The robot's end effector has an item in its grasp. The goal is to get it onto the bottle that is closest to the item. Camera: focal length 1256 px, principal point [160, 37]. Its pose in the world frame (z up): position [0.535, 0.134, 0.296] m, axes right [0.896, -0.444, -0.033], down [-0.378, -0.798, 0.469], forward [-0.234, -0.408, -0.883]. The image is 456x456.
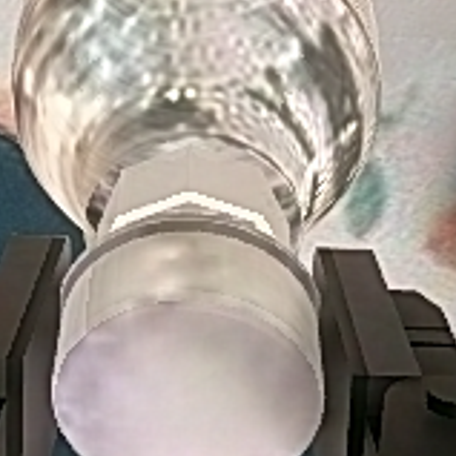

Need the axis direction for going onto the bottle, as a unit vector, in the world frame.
[0.00, 0.00, -1.00]

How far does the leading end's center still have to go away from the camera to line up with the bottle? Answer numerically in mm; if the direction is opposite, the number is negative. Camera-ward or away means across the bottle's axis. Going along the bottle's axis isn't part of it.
4

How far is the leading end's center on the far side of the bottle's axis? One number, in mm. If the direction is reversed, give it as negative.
-4

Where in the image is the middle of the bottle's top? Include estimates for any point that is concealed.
[191, 274]

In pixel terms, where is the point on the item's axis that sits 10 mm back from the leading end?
[187, 380]

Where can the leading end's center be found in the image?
[189, 319]

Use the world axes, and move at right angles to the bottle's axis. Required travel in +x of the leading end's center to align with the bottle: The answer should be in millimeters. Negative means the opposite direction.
-2

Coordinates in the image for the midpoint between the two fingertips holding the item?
[187, 337]

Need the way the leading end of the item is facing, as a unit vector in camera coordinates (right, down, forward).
[0.04, -0.47, 0.88]

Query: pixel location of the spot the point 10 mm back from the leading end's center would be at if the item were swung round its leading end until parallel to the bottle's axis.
[188, 380]

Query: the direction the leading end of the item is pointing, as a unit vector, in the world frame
[0.01, 0.00, -1.00]

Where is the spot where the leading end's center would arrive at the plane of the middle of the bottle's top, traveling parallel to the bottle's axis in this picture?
[190, 250]

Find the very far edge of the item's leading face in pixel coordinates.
[187, 418]

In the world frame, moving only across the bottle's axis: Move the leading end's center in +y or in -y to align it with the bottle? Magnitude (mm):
-y, 4 mm

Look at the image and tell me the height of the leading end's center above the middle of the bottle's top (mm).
13 mm

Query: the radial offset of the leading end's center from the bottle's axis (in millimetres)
4 mm
